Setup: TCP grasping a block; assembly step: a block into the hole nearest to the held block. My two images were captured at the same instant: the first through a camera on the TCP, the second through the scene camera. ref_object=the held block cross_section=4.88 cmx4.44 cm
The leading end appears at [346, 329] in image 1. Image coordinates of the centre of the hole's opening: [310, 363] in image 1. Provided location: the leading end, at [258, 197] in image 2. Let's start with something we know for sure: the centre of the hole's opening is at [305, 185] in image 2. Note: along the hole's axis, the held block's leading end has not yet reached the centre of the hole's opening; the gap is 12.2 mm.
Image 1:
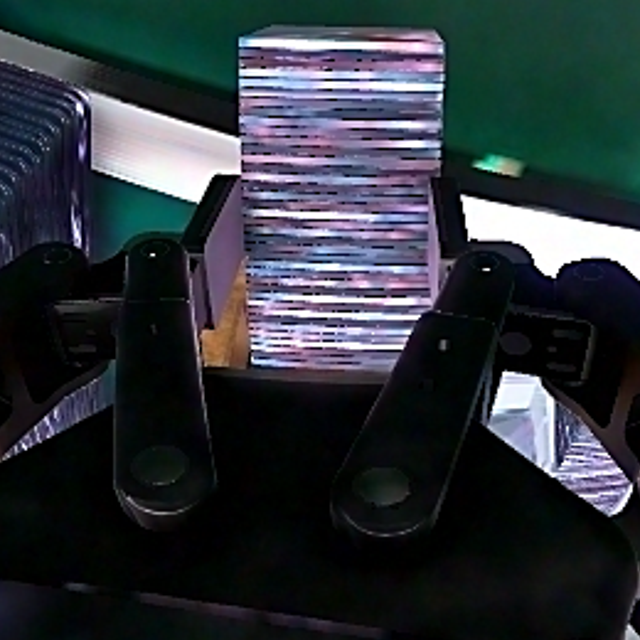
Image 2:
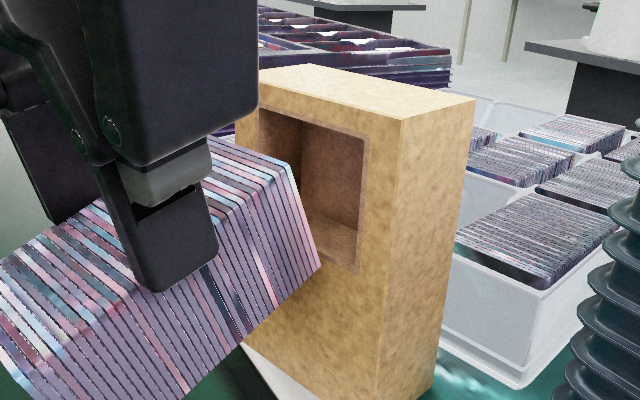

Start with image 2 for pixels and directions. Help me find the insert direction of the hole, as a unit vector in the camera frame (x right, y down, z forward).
[0.70, -0.26, 0.67]

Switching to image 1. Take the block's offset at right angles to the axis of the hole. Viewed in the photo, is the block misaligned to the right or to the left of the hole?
Right

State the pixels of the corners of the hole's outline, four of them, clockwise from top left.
[243, 303], [393, 312], [391, 429], [216, 415]

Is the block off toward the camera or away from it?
away

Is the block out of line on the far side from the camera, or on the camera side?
On the far side from the camera, 3.1 mm.

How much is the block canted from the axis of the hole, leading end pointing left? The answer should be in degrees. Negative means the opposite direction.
2.4

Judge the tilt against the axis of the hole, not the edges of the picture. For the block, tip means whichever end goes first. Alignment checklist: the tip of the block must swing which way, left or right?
right

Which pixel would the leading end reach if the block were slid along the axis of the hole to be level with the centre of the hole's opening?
[347, 353]

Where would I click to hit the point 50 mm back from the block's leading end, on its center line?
[345, 172]

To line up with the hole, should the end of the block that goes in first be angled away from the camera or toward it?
away

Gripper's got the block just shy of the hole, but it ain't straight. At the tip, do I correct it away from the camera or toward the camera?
Away

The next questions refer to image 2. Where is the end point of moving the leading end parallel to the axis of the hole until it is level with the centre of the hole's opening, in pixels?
[283, 188]

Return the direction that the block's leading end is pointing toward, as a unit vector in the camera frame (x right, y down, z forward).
[0.66, -0.57, 0.49]

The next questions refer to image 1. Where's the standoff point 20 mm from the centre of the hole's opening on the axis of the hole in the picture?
[306, 323]

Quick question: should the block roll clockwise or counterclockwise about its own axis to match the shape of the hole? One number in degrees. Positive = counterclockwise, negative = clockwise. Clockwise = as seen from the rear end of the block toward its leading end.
-0.7
